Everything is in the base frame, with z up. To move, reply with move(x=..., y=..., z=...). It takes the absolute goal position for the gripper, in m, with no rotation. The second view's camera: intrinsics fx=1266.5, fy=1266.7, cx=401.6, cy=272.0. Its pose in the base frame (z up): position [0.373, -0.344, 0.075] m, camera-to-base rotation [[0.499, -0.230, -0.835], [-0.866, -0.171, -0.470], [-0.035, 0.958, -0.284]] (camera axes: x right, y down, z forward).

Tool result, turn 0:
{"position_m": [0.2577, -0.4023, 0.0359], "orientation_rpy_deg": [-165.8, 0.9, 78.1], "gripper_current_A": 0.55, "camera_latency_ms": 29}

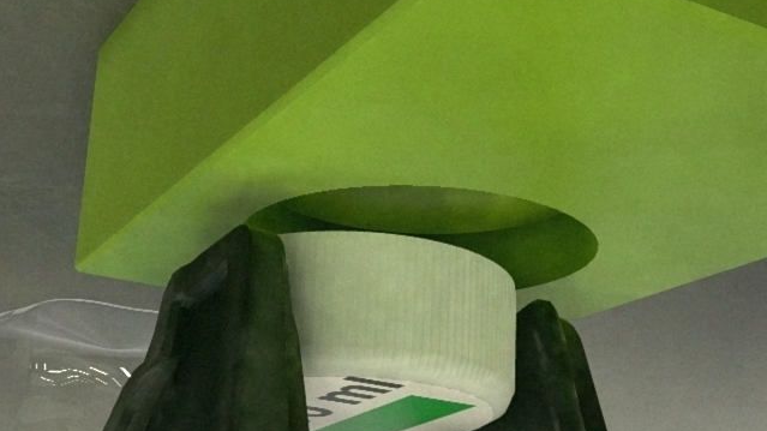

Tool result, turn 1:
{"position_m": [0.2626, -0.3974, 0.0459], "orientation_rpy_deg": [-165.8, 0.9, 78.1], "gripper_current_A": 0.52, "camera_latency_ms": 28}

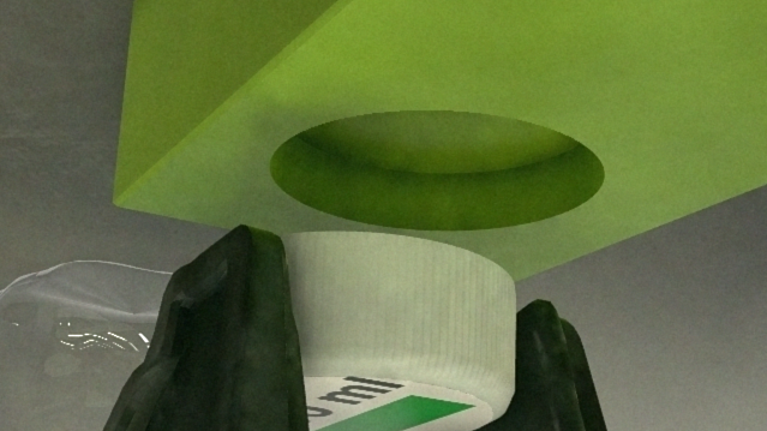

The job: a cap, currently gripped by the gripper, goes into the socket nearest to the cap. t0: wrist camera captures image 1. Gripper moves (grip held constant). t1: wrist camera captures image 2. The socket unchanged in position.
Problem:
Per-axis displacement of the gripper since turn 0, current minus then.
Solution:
[0.0049, 0.0049, 0.0100]
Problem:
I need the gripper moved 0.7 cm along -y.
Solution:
move(x=0.2626, y=-0.4044, z=0.0459)
